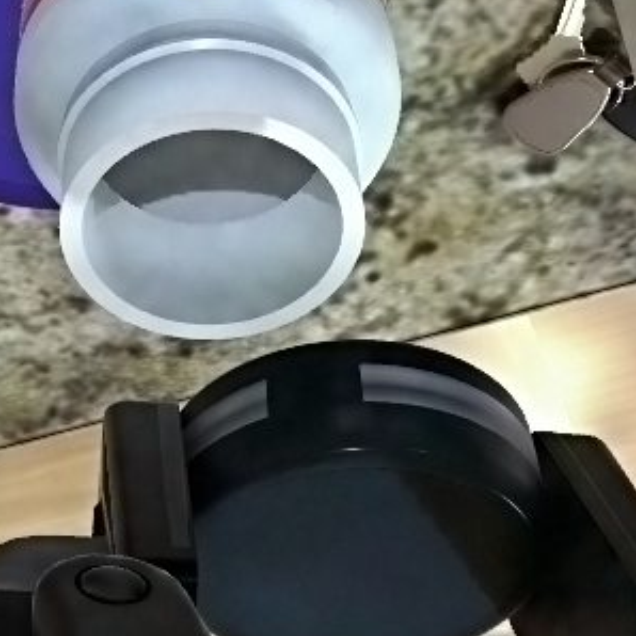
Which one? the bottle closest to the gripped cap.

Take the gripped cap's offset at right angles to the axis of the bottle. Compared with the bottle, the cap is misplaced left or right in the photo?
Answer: Right

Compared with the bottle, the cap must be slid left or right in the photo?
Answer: Left

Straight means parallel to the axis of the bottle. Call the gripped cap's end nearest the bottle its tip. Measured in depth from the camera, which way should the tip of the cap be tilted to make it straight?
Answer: Away from the camera

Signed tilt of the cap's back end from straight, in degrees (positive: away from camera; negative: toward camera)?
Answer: +3°

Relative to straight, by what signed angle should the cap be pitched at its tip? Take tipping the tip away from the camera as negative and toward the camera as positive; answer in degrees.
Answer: -3°

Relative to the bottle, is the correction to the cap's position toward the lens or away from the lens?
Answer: Toward the lens

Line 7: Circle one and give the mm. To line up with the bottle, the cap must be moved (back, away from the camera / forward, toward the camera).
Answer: Forward, toward the camera, 6 mm
